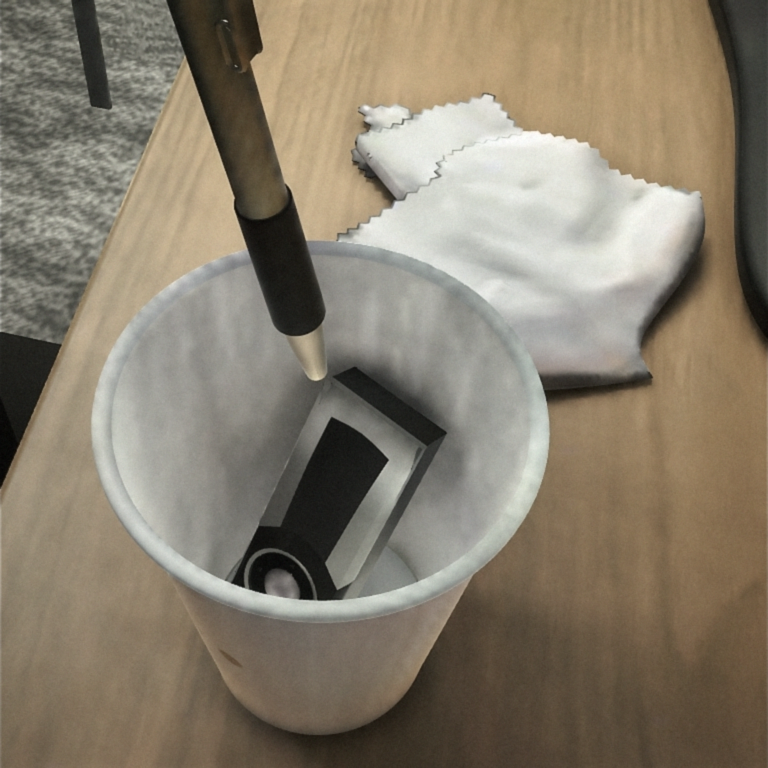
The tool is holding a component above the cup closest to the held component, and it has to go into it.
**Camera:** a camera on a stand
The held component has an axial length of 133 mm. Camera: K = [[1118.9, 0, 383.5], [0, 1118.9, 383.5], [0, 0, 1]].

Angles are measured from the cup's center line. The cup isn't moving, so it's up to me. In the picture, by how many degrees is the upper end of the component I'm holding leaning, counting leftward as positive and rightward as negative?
10°
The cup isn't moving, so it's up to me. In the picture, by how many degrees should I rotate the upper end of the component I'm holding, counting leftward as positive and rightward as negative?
-10°
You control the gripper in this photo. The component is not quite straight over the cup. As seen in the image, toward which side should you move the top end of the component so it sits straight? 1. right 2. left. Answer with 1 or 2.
1
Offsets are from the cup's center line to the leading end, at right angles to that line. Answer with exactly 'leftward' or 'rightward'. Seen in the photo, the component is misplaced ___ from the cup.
leftward
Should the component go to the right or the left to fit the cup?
It should go to the right.
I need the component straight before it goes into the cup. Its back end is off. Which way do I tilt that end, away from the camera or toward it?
Away from the camera.
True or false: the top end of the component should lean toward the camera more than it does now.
False
